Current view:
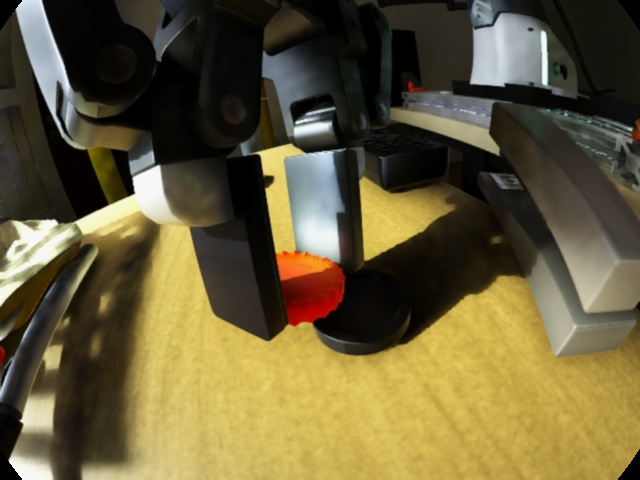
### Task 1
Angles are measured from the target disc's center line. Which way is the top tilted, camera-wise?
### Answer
Away from the camera.
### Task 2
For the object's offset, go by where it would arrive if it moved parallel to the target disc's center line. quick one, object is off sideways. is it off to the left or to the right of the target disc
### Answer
to the left
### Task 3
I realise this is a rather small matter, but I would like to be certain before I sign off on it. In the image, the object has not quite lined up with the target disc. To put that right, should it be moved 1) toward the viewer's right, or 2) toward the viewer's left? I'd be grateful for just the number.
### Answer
1
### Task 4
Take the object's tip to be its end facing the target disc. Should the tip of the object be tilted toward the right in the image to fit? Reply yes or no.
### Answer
yes
